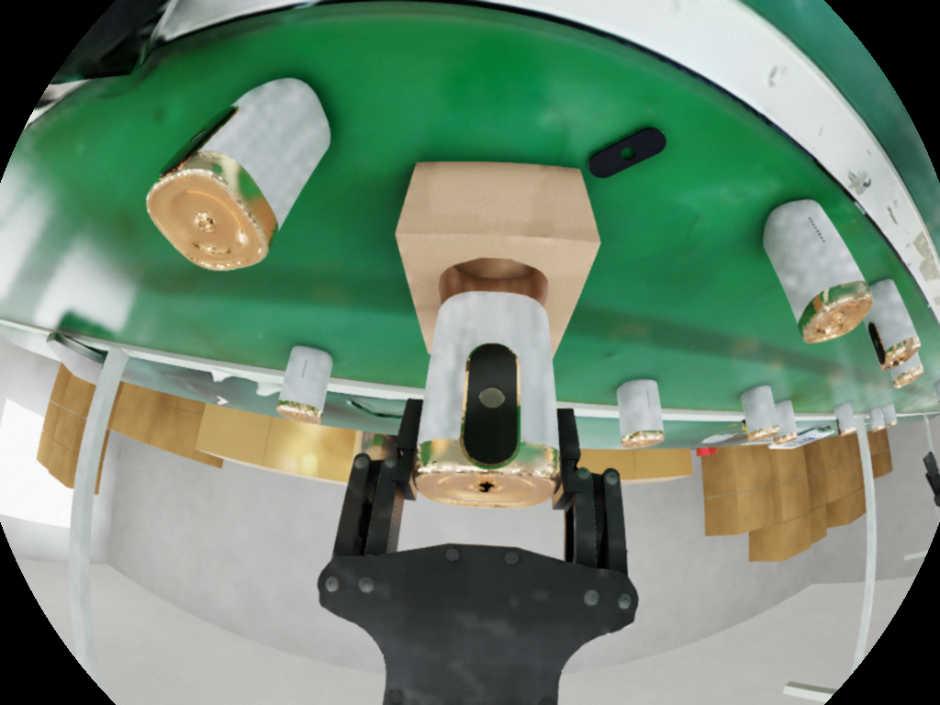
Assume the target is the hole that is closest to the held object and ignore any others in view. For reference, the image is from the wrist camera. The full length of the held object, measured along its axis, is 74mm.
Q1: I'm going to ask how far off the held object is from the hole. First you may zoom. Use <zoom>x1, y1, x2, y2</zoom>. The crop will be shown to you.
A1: <zoom>320, 150, 730, 560</zoom>
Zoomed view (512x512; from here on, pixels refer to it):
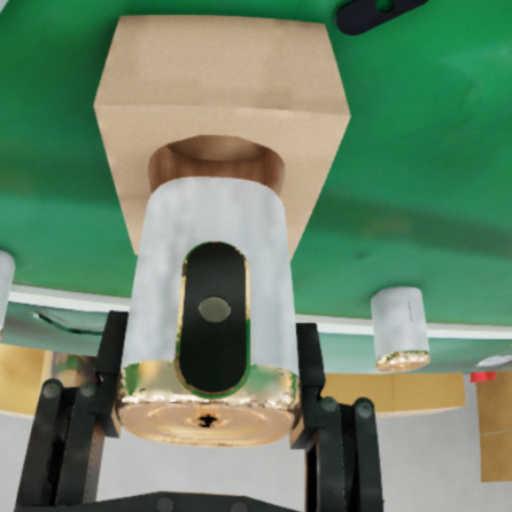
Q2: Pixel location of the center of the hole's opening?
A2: [216, 184]
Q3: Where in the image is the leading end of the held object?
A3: [214, 224]
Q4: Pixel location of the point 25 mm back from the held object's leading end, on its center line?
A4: [212, 281]
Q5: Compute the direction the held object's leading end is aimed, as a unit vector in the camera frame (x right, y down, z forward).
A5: [0.06, -0.79, 0.61]
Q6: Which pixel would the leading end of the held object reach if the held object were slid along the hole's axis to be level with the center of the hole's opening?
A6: [215, 184]
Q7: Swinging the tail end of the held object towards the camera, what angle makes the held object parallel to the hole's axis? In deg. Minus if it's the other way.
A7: -11
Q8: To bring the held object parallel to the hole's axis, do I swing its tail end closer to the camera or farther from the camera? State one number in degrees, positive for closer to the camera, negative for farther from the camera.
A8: -11
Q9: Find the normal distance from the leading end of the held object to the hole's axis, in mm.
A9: 0.3
